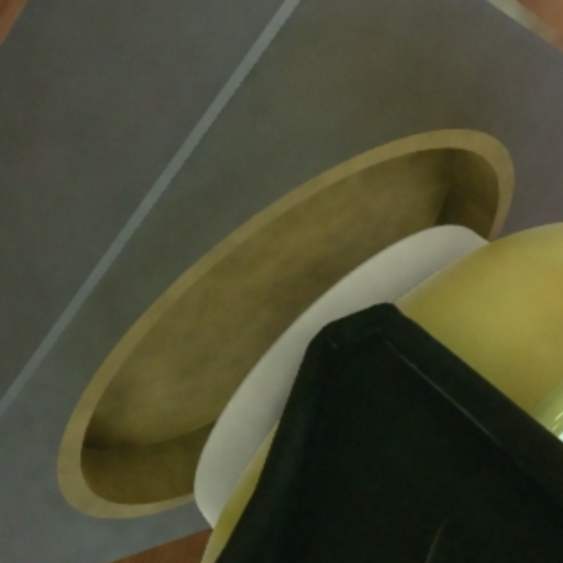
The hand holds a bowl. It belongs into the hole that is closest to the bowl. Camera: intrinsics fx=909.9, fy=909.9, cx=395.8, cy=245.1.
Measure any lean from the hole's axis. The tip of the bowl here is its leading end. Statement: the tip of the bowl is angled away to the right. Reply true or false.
false
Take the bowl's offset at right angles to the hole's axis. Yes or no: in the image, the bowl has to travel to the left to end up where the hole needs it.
Yes
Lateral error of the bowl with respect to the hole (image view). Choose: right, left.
Right
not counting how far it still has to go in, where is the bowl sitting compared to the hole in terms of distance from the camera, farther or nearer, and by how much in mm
farther, 4.3 mm
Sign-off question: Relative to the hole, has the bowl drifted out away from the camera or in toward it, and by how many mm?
Out away from the camera, 4.3 mm
